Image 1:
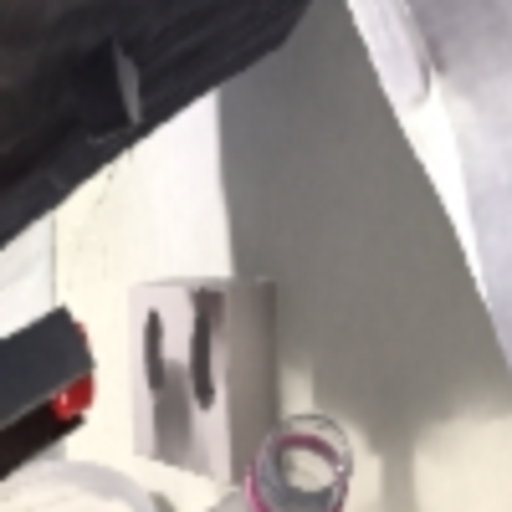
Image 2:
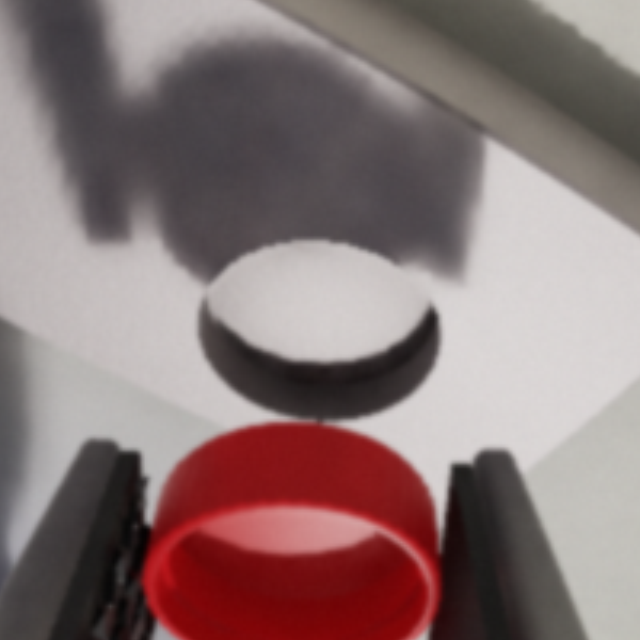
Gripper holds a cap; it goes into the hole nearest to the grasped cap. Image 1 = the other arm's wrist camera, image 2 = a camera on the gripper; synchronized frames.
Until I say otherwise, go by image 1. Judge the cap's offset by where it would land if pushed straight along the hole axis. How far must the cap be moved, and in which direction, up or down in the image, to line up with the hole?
2 mm down
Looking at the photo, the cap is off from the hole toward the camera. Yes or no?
No
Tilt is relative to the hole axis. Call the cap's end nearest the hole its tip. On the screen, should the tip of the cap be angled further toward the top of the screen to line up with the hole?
No
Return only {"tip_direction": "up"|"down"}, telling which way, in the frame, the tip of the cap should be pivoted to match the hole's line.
{"tip_direction": "down"}
